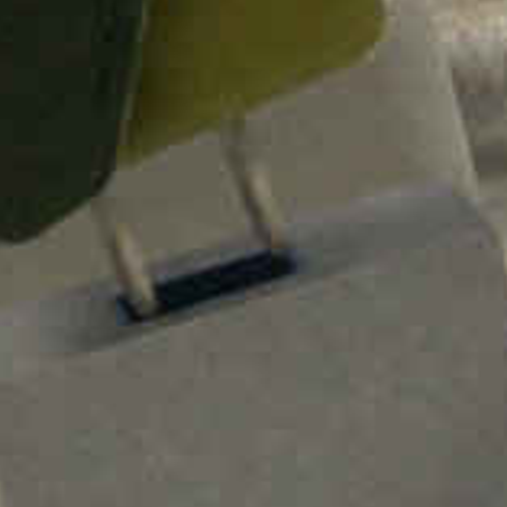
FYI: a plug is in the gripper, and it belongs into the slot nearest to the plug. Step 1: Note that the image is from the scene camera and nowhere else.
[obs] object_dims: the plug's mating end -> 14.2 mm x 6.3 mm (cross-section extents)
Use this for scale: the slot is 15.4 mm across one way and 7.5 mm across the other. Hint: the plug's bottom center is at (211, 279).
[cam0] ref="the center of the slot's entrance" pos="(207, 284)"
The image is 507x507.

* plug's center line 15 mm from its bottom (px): (152, 125)
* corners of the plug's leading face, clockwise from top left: (128, 305), (274, 238), (294, 253), (146, 322)
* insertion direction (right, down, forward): [0.22, 0.91, 0.35]
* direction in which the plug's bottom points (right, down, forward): [0.31, 0.88, 0.36]
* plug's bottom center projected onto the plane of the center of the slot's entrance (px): (214, 291)
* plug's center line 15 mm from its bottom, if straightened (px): (167, 120)
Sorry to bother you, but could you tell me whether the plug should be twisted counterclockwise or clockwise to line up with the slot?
Clockwise
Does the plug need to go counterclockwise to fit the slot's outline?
No
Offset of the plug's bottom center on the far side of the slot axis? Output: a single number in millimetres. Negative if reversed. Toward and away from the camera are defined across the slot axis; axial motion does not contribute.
-2.1
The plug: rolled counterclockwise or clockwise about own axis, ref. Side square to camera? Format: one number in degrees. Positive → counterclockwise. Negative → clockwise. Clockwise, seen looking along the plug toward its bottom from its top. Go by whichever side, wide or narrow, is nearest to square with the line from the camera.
11
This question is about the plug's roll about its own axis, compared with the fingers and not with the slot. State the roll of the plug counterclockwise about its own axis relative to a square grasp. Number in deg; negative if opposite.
6
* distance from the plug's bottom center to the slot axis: 2.1 mm
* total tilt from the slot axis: 5°
